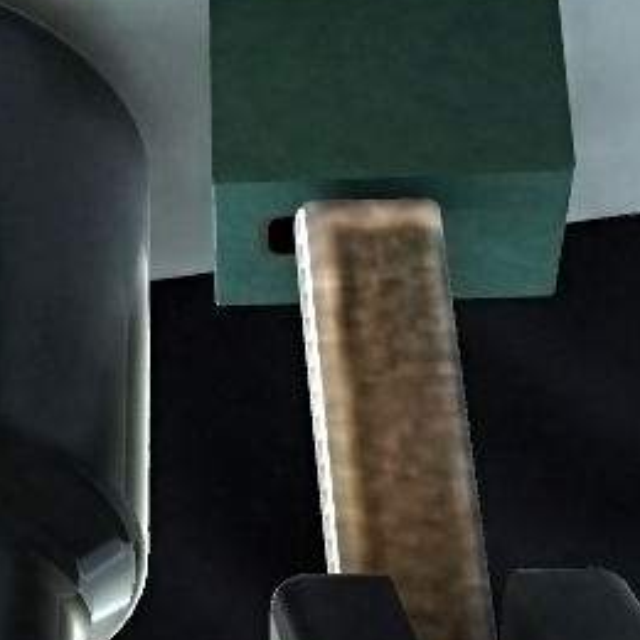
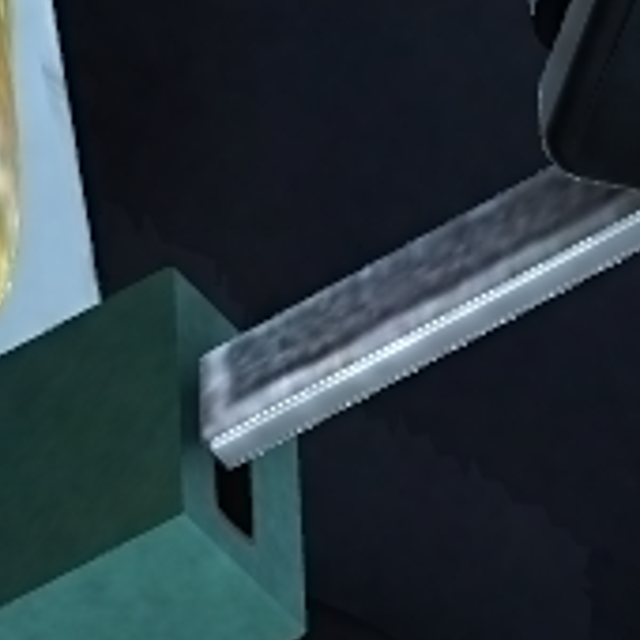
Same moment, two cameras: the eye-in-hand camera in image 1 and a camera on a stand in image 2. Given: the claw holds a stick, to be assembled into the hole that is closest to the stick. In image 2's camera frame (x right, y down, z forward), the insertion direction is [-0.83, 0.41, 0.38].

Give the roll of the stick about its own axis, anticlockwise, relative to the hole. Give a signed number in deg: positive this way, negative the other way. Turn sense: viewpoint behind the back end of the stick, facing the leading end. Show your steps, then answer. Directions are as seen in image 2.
Across its leading end, its midline runs from (195, 399) to (224, 432)
Matched to the hole, that would run from (195, 401) to (224, 430)
So it's rolled about 4° clockwise
Answer: -4
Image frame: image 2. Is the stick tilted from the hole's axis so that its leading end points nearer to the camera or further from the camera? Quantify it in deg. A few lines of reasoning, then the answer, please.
If it were straight, the stick would be seen about 67° from end-on
It's seen about 70° from end-on
Its back end leans 70 - 67 = 3° further from the camera, so its leading end points nearer to the camera
Answer: 3° nearer
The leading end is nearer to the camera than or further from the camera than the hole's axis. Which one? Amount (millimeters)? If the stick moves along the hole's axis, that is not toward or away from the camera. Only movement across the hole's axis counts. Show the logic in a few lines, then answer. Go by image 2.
Image 2: leading end at (210, 416), hole at (232, 470)
Image 1: leading end at (365, 209), hole at (344, 234)
Let g be the gap along the axis, d the offset away from image 2's camera, and s the offset downward in image 2
s ≈ -4.4 mm
In image 2 it looks 0.4 mm out along the axis: 0.92 g + 0.4 d = 0.4
In image 1 it looks 1.6 mm across the axis (right is positive): 0.73 d - 0.68 s = 1.6
Solving: g = 1.3 mm, d = -1.9 mm
Answer: 1.9 mm nearer
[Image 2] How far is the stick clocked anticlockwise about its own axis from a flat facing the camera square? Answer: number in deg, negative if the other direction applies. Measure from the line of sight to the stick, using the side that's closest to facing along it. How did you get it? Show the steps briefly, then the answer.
Across its leading end, its midline runs from (195, 399) to (224, 432)
Square to the camera, that would run from (197, 393) to (222, 438)
So it's rolled about 35° anticlockwise
Answer: 35
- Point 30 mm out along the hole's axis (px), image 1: (360, 577)
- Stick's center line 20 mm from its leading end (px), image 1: (391, 440)
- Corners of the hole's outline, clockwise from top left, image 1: (267, 217), (423, 212), (419, 250), (267, 255)
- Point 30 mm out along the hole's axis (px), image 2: (565, 298)
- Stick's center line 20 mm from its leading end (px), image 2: (433, 295)
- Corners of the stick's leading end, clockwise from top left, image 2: (193, 354), (222, 387), (226, 478), (197, 445)
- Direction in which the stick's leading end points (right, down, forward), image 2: [-0.84, 0.44, 0.33]
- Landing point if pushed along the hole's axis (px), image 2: (196, 423)
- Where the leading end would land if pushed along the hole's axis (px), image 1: (364, 196)
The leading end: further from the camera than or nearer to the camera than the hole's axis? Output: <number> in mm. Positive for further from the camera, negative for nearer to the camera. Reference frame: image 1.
-4.5
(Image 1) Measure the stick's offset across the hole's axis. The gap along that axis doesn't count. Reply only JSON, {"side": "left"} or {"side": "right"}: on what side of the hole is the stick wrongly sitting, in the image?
{"side": "right"}
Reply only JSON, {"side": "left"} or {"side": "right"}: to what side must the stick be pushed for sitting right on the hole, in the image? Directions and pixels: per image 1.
{"side": "left"}
